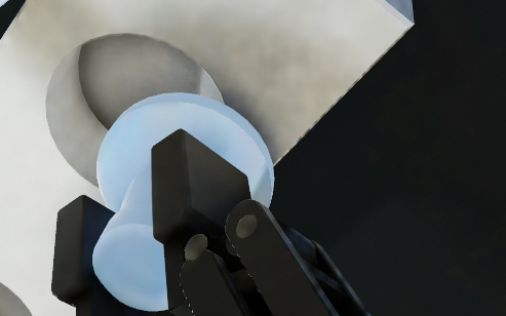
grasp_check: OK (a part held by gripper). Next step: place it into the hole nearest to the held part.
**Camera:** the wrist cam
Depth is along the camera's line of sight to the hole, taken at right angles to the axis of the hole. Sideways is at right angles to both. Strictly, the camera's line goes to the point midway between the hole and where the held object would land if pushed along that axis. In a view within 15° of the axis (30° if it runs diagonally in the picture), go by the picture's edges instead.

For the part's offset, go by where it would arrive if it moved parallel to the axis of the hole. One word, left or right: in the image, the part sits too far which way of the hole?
right
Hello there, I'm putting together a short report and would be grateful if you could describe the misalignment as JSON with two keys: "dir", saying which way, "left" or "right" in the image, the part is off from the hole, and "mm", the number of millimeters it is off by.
{"dir": "right", "mm": 13.6}
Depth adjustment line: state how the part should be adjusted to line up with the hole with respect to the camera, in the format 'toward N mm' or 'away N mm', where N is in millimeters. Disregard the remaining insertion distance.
toward 4.9 mm
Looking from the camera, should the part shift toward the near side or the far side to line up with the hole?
Near side
